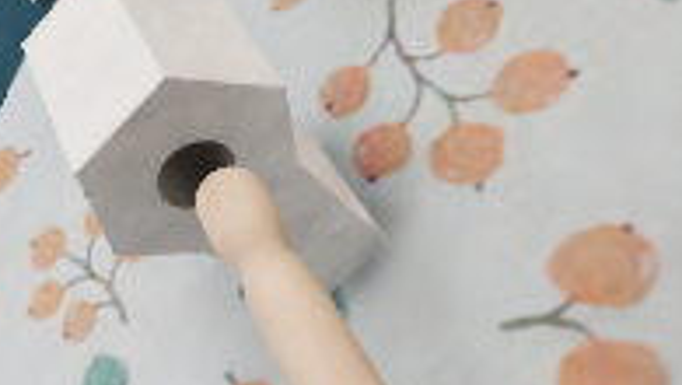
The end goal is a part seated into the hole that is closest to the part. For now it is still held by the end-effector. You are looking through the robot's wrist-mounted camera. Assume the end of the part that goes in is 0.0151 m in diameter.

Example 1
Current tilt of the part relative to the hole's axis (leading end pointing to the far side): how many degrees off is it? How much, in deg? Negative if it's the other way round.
-15
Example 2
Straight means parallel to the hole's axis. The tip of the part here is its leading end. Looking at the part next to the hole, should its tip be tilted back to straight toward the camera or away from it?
Its tip should be tilted back away from the camera.
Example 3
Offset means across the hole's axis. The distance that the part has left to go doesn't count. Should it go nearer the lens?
No
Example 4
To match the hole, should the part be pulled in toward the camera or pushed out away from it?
Pushed out
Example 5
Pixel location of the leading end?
x=216, y=175
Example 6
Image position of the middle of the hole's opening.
x=197, y=175
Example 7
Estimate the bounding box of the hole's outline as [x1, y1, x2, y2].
[156, 140, 236, 208]
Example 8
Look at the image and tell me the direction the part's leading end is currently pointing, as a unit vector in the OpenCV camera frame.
[-0.46, -0.81, 0.37]
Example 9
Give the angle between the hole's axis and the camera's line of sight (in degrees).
44
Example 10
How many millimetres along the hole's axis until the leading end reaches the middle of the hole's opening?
11 mm
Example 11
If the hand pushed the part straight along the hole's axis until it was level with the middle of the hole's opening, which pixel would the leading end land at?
x=199, y=145
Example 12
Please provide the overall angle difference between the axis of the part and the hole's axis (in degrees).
15
